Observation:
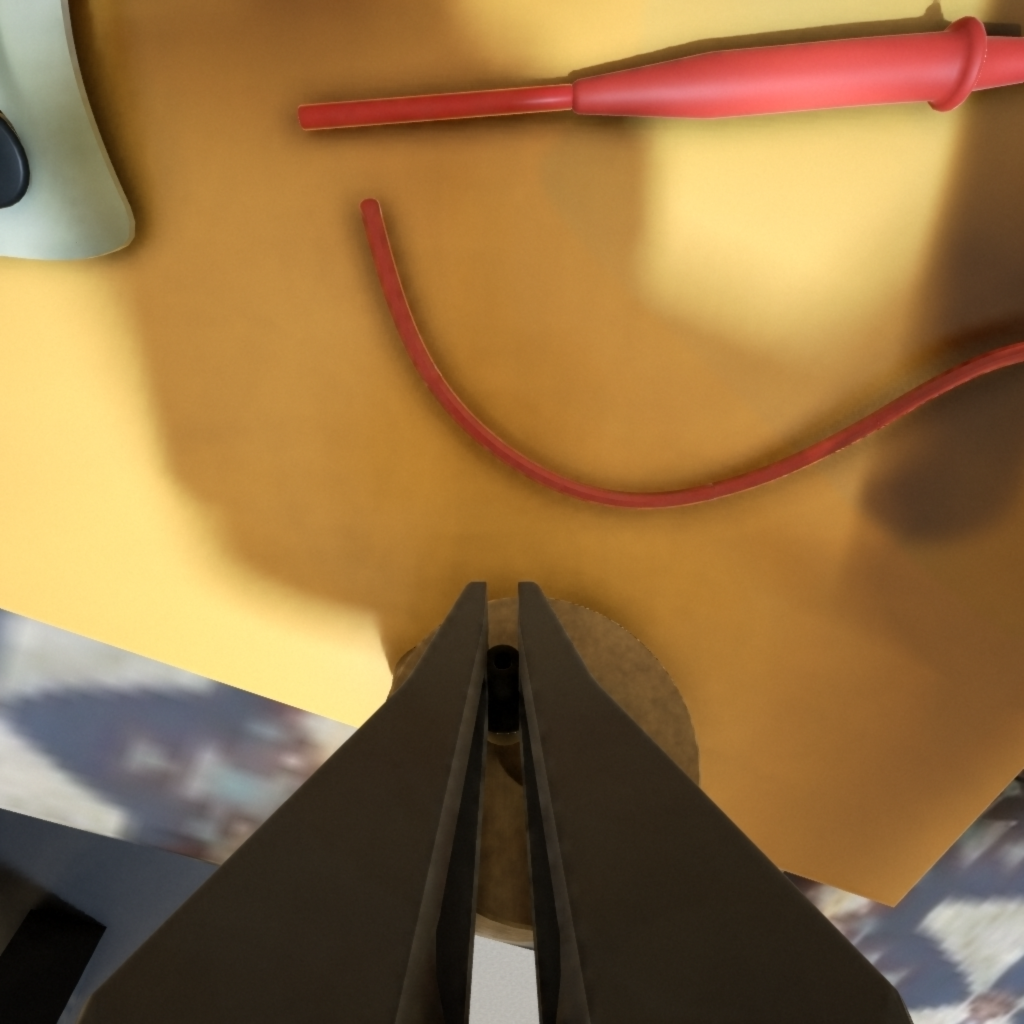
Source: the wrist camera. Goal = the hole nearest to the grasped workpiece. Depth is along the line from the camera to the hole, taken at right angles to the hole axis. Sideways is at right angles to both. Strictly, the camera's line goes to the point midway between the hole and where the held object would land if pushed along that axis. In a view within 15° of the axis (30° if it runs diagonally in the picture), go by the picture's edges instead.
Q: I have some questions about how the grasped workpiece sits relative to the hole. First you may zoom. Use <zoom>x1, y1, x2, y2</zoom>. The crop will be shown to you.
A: <zoom>390, 640, 670, 920</zoom>
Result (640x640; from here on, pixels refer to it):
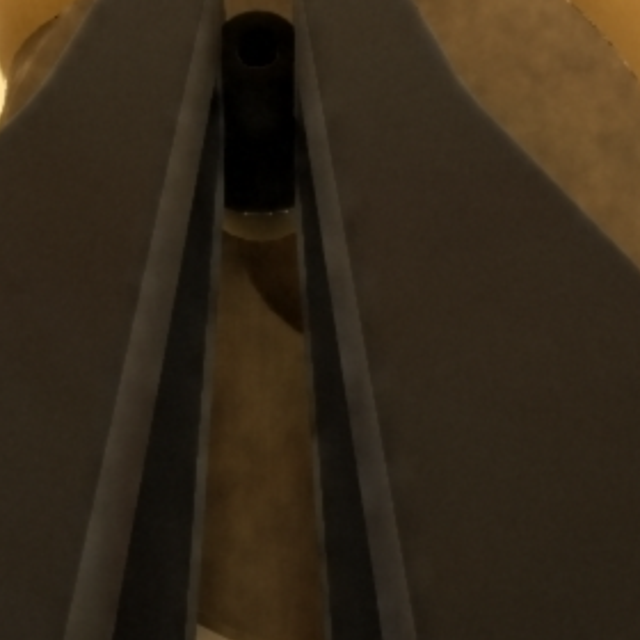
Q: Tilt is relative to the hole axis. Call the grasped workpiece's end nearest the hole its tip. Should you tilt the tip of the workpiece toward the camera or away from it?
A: away
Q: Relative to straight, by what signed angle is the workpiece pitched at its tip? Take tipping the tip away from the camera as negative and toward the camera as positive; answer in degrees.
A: +2°
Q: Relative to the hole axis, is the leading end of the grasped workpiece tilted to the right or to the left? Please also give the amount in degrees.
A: 12 degrees right
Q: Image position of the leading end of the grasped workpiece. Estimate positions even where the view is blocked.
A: [261, 182]
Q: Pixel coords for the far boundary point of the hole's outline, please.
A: [403, 124]
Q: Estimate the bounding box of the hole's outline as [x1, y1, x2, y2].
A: [234, 108, 470, 351]
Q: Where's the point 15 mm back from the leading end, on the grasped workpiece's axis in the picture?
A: [258, 88]
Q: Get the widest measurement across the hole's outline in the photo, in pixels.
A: 250
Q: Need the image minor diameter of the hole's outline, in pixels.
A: 228
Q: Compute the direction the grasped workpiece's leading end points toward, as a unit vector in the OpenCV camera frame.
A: [0.01, 0.70, 0.72]
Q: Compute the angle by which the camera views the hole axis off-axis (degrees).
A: 21
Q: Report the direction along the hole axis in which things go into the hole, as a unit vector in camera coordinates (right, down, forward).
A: [-0.16, 0.60, 0.79]
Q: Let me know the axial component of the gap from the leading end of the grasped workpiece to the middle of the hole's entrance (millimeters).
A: 3.3
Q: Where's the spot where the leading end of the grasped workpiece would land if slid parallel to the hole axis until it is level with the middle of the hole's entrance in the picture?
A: [255, 196]
